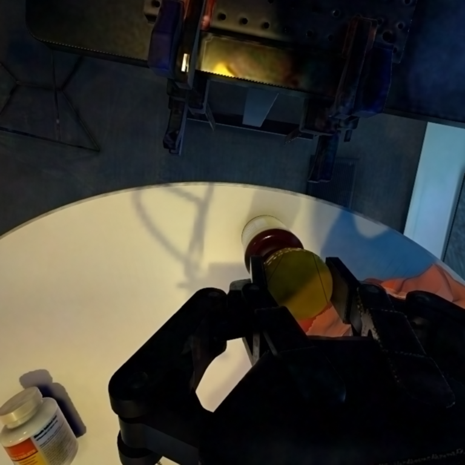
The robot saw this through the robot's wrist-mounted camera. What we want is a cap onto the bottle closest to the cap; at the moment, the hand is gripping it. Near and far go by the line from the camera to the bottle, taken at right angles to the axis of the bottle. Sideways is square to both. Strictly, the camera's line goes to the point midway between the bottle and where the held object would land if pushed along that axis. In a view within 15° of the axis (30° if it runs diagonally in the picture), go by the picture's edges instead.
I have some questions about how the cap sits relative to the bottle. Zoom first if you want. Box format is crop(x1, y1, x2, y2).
crop(190, 220, 330, 360)
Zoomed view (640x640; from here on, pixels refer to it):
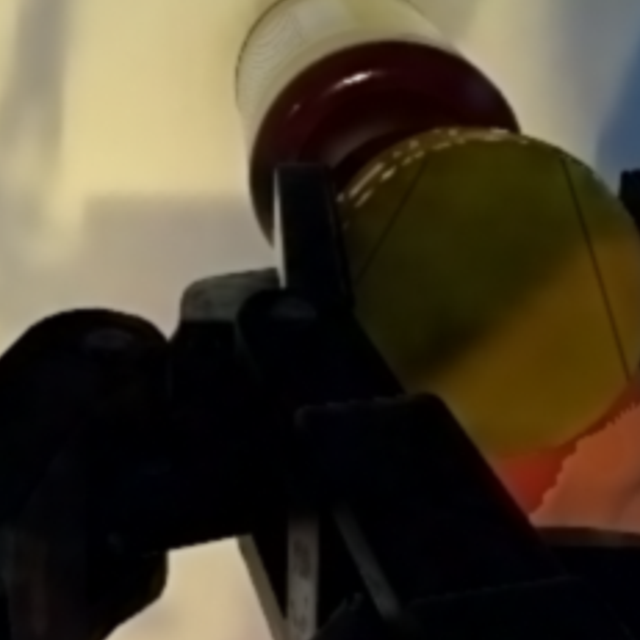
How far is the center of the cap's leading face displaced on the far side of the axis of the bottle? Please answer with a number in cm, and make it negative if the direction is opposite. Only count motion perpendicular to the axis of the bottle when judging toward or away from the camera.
-0.30
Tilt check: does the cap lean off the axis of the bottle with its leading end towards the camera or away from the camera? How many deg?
9° away
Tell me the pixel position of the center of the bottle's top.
(414,229)
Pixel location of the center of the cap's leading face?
(466,274)
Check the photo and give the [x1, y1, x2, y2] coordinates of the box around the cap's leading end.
[316, 126, 616, 420]
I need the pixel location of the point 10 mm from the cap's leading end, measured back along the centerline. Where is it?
(482,291)
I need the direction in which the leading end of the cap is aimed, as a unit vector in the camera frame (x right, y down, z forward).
[0.01, -0.04, 1.00]
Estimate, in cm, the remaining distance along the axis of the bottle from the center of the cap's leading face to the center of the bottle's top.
2.92 cm
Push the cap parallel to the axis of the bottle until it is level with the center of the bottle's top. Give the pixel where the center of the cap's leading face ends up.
(426,203)
